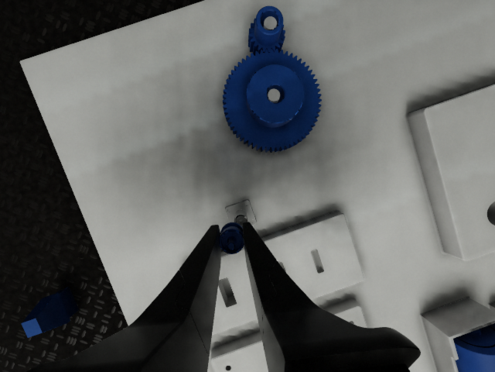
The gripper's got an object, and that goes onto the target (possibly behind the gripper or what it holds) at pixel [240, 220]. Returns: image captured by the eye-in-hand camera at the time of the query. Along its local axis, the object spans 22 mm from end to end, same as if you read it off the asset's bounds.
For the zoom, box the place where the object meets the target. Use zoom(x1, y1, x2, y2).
zoom(170, 180, 270, 280)
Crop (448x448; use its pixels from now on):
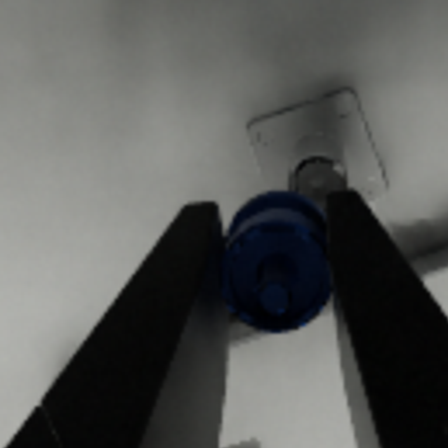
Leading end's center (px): (280, 243)
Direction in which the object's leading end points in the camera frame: [-0.05, -0.03, 1.00]
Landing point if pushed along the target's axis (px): (280, 241)
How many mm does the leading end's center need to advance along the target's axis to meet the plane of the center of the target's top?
Hard to tell from nearly end-on: probably 0 to 7 mm. A side view would settle it.
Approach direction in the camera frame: [-0.04, -0.06, 1.00]
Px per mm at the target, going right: 7.4
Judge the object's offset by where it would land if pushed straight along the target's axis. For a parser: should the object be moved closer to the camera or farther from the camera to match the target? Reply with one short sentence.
It should be moved closer to the camera.
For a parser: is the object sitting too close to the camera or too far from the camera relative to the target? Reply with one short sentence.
It is too far from the camera.
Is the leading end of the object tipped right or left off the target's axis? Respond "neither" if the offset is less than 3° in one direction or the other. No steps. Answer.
neither
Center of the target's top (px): (317, 184)
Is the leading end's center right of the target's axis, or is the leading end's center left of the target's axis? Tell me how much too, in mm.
Left, 4.6 mm
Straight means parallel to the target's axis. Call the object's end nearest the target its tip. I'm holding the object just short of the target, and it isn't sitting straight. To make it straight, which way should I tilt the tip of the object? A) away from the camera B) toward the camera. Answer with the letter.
B
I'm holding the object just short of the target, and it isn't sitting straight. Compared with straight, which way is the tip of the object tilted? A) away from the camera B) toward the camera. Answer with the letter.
A
